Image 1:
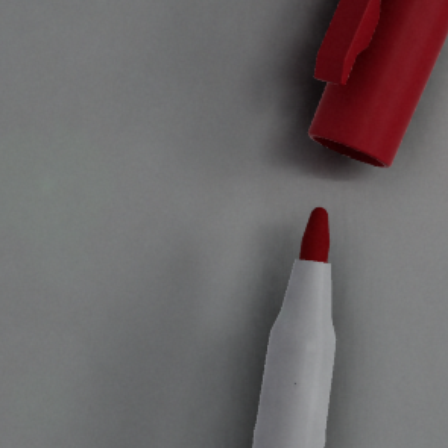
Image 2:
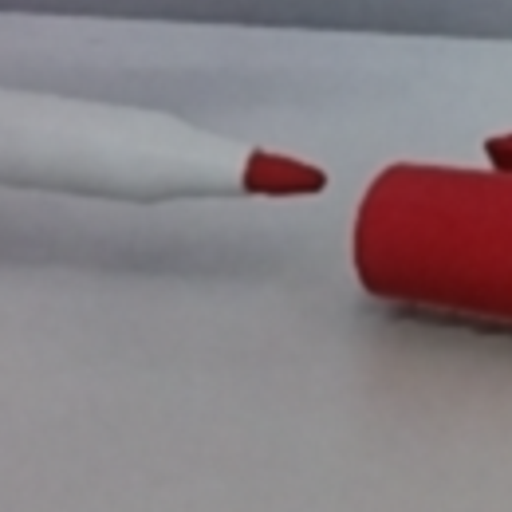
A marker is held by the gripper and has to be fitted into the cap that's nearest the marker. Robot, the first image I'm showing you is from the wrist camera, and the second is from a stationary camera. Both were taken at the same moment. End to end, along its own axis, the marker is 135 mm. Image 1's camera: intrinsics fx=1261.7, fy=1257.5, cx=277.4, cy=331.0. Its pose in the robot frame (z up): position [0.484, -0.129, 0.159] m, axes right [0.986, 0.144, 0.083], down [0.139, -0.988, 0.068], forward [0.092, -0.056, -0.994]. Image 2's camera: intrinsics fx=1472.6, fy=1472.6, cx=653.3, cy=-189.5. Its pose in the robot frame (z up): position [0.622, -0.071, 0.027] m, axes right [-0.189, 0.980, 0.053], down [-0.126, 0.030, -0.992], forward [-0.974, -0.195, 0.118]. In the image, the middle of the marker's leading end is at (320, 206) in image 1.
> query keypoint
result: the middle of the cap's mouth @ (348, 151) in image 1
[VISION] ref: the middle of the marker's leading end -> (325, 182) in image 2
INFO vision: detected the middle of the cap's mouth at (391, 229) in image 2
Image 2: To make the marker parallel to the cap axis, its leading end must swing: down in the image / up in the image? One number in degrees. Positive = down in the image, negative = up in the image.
-1
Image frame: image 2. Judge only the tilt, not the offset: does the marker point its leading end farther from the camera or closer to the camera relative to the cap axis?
farther
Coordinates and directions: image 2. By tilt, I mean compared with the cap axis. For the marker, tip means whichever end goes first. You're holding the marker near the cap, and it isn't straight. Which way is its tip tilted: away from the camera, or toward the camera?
away
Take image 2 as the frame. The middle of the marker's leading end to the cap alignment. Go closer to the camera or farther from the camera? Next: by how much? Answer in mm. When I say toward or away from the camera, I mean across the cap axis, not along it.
closer, 0.4 mm
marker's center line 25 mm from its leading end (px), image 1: (292, 414)
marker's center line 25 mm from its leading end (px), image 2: (63, 145)
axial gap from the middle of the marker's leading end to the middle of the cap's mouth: 7.7 mm
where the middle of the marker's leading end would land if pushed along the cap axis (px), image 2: (399, 191)
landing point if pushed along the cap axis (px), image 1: (344, 147)
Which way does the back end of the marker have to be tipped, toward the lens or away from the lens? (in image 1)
Away from the lens
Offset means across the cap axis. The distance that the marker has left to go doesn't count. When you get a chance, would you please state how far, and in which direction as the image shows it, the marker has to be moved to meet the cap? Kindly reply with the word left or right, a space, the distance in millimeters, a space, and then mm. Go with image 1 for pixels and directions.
right 0.6 mm
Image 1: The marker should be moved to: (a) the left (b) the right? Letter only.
b
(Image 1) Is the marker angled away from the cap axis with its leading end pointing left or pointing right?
left
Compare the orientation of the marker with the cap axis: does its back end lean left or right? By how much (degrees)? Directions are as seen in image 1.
right, 14 degrees
